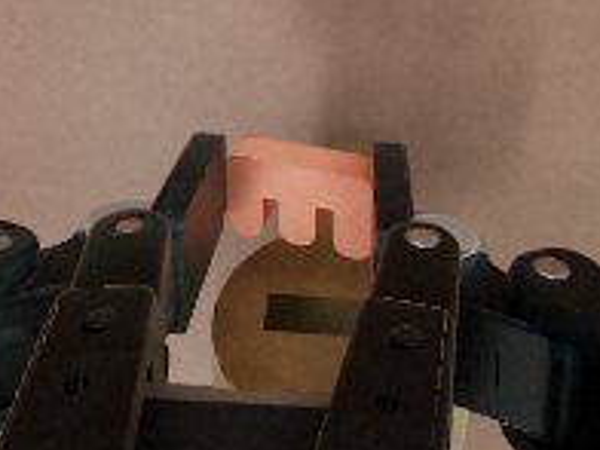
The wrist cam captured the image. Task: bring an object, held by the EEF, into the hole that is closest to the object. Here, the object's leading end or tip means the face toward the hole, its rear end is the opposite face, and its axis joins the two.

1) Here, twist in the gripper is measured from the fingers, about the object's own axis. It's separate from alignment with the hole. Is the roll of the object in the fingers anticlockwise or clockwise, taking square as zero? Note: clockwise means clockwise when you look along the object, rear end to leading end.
clockwise
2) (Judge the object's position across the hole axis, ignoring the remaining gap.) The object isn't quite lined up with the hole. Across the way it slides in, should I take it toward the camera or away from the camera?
toward
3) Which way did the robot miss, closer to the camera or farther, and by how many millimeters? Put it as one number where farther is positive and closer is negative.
+8.8 mm
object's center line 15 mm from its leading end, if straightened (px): (305, 177)
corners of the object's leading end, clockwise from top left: (243, 209), (372, 237), (365, 263), (230, 233)
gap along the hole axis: 12.6 mm
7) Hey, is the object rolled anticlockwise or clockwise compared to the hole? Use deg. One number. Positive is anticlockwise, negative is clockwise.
-12.2
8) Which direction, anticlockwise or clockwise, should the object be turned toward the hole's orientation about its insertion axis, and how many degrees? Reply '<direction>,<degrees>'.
anticlockwise,12.2
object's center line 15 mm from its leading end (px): (304, 177)
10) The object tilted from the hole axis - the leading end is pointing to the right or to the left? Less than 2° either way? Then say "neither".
neither
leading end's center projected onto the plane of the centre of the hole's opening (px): (299, 281)
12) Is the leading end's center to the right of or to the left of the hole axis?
left
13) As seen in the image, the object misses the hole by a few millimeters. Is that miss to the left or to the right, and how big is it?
To the left, 10.3 mm
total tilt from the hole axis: 0.7°
